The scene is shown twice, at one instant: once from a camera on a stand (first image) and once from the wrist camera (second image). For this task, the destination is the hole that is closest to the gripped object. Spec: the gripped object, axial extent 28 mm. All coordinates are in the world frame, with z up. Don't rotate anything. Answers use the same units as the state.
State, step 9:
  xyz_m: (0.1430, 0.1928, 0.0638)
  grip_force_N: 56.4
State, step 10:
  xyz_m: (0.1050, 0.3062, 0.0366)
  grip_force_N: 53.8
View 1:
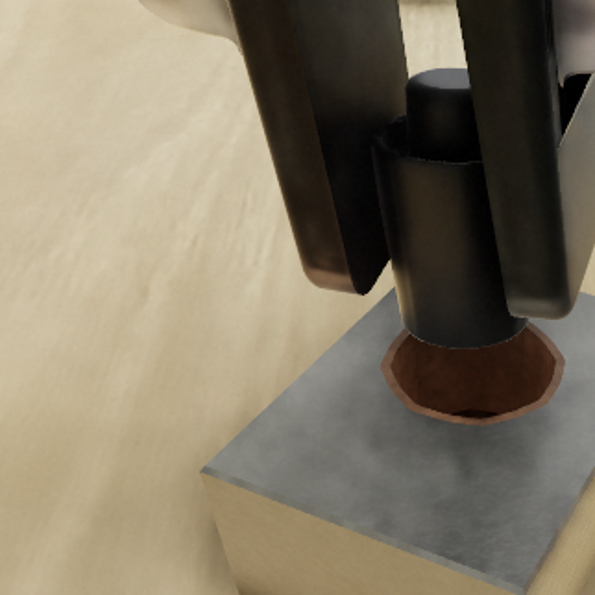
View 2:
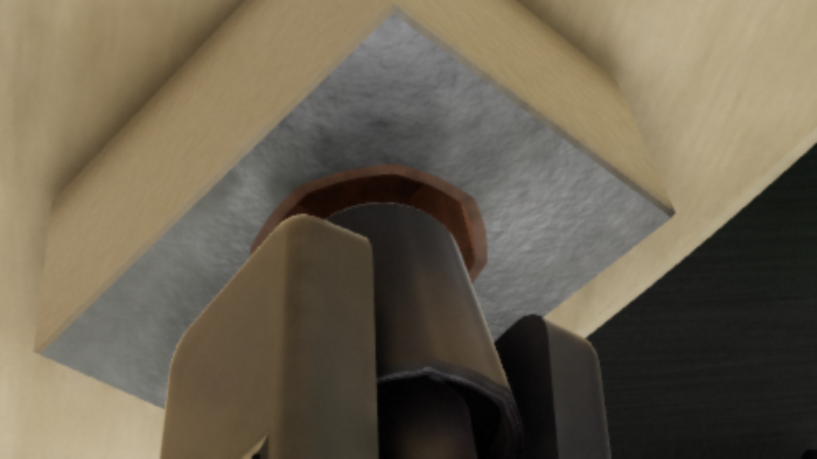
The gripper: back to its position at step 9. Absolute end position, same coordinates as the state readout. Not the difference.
(0.1430, 0.1928, 0.0638)
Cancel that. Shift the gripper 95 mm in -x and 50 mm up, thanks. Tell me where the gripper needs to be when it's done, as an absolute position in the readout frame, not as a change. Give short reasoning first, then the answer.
Now at (0.1050, 0.3062, 0.0366)
Move by (-0.0950, 0.0000, 0.0500)
x: 0.1050 - 0.0950 = 0.0100
y: 0.3062 + 0.0000 = 0.3062
z: 0.0366 + 0.0500 = 0.0866
So: (0.0100, 0.3062, 0.0866)
